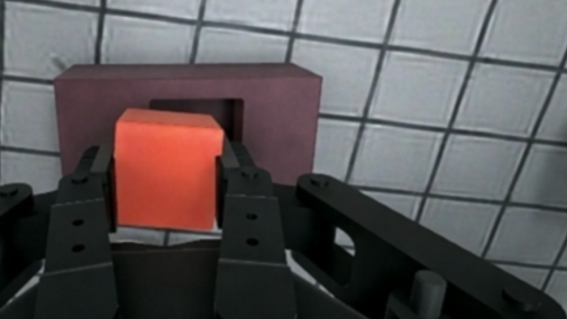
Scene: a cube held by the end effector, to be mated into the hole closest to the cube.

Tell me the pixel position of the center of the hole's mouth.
[196, 143]
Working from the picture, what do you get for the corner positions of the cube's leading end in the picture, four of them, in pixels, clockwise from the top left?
[126, 107], [212, 114], [203, 197], [120, 191]
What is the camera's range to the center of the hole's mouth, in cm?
17.0 cm
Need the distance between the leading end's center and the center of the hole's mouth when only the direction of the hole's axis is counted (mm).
3.7
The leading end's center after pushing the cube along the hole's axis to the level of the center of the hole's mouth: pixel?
[165, 150]
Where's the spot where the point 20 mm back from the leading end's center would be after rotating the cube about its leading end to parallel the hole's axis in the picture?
[166, 173]
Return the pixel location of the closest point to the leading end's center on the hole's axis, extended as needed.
[197, 147]
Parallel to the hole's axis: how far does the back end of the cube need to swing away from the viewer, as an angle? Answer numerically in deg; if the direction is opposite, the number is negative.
8.2
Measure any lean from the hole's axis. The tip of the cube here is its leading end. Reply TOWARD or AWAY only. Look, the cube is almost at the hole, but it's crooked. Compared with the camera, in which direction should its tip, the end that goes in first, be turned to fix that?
TOWARD
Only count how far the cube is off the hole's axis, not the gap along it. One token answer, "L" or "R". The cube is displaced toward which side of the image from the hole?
L
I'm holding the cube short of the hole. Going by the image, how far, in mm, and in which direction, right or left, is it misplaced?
13.2 mm, left
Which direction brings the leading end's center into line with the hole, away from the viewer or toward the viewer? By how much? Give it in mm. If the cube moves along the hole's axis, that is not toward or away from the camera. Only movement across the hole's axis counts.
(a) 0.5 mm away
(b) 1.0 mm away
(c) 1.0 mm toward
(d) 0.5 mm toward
c
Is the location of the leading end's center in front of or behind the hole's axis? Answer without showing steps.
behind
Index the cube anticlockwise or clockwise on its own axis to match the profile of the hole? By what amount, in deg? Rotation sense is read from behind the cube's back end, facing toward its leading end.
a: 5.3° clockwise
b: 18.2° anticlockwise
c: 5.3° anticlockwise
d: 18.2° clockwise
c
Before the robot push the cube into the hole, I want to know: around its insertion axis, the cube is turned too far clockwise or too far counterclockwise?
Too far clockwise
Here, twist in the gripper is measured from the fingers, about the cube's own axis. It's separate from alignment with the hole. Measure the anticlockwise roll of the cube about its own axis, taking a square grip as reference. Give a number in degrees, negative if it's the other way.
-6.5
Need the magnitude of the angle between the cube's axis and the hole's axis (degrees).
8.2
